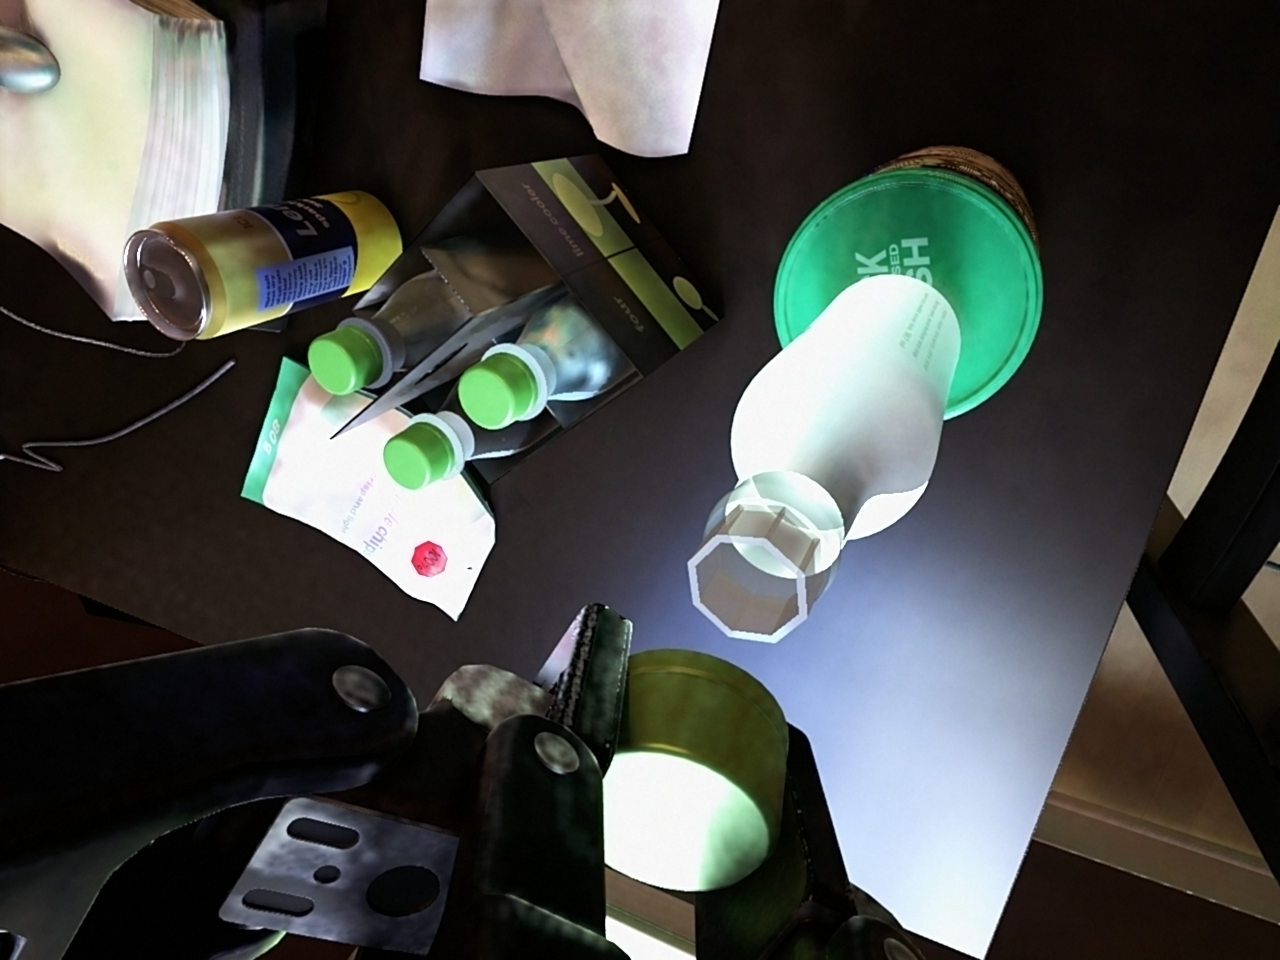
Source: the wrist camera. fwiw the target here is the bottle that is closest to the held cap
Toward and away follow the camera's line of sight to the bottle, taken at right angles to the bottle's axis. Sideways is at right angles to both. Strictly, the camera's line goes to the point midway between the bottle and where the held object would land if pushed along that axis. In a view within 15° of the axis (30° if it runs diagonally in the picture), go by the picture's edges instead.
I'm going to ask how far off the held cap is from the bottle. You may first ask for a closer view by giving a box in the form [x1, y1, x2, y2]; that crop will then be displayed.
[520, 460, 940, 880]
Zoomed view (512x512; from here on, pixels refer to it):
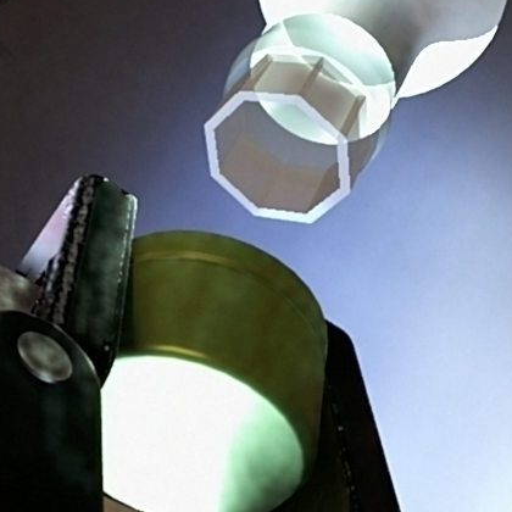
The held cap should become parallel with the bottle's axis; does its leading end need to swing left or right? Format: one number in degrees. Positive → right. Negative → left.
12.0
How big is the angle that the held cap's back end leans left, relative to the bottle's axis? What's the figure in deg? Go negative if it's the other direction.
-12.0
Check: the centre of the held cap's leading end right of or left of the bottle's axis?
Right
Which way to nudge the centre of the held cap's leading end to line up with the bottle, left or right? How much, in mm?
2.2 mm left
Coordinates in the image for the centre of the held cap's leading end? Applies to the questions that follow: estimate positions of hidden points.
(204, 321)
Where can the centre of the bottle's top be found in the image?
(275, 158)
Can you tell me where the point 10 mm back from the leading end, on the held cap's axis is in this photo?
(187, 394)
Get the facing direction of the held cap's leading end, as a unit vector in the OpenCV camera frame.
[0.22, -0.50, 0.84]
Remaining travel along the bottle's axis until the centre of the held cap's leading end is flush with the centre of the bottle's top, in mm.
33.4 mm
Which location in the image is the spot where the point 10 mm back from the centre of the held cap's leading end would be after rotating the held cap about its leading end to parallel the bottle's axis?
(169, 385)
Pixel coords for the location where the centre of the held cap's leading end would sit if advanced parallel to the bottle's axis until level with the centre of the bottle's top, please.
(290, 164)
